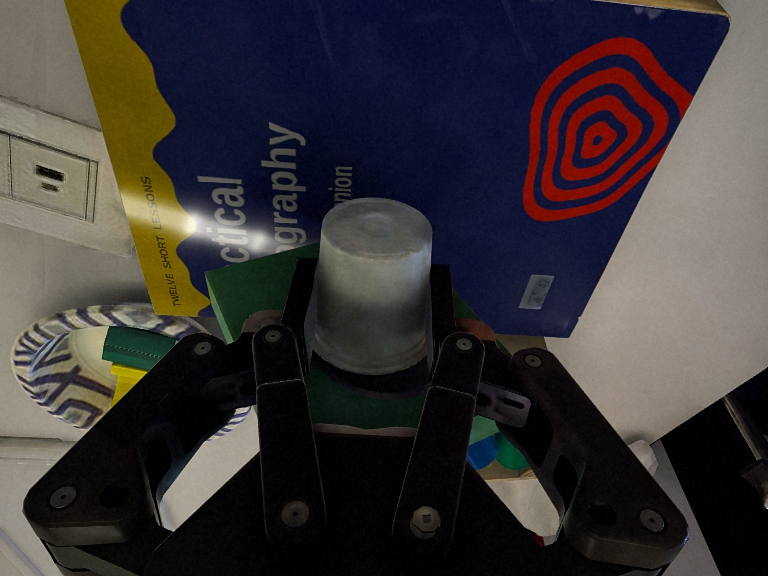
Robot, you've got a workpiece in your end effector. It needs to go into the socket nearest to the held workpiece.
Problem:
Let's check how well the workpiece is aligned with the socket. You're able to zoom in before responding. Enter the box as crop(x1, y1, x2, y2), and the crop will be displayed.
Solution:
crop(250, 140, 510, 400)
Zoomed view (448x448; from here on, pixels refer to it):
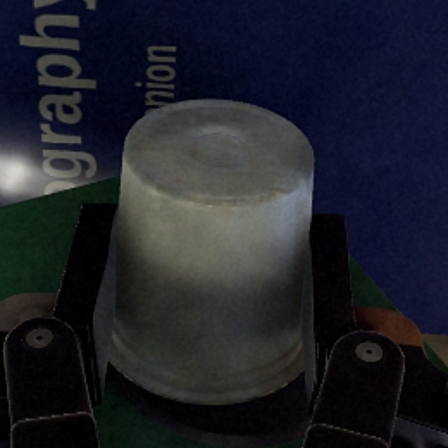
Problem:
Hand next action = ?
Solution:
Tilt the workpiece's tail end 3 deg toward the camera, pivoting on its leading end. Shift the workpiece 6.5 mm right and 4.0 mm toward the camera. Then guide it straight in.
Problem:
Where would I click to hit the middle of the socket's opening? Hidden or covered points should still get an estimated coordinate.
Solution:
(234, 338)
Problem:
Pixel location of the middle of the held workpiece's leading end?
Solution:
(207, 317)
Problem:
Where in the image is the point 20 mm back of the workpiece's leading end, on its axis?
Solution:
(212, 248)
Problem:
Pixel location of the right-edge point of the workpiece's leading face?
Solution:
(320, 327)
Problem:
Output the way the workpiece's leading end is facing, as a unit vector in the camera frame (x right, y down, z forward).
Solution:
[-0.07, 0.76, 0.64]
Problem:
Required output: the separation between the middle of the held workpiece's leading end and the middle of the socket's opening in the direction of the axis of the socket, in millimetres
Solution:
1.8
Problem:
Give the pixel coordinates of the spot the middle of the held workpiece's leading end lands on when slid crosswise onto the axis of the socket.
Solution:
(235, 333)
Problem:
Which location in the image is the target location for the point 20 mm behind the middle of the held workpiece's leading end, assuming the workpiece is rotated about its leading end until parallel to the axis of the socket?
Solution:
(211, 251)
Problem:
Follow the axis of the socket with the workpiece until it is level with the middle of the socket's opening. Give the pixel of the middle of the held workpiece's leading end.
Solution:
(206, 323)
